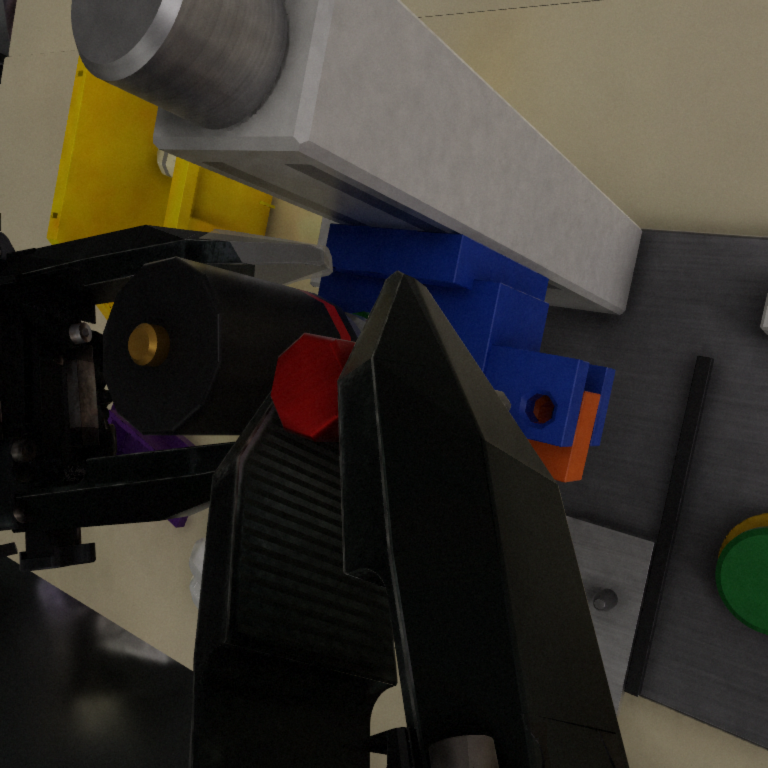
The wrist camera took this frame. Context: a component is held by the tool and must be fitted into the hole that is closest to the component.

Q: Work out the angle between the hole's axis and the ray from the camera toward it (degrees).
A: 22
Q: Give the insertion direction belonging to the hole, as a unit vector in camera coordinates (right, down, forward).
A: [0.55, 0.06, 0.83]
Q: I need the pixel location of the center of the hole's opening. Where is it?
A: (537, 408)
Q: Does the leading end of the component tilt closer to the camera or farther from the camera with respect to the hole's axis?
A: Closer
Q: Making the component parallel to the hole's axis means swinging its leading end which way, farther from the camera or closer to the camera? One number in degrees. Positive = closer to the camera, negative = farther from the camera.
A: -3
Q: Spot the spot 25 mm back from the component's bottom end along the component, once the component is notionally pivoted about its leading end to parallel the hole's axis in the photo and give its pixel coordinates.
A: (450, 400)
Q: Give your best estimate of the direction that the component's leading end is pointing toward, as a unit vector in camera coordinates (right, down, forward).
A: [0.60, 0.07, 0.80]
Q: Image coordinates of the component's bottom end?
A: (506, 405)
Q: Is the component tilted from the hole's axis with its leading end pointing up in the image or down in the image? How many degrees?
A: 0°
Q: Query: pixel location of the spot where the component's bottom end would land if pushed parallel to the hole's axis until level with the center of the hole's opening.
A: (554, 410)
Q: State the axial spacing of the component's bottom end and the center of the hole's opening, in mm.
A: 29.1
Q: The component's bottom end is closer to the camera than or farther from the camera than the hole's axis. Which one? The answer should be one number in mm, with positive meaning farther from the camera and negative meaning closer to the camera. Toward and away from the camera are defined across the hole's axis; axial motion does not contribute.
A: -4.3
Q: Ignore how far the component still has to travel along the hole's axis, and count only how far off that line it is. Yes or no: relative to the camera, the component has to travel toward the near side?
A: No
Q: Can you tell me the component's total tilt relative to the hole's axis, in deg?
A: 3
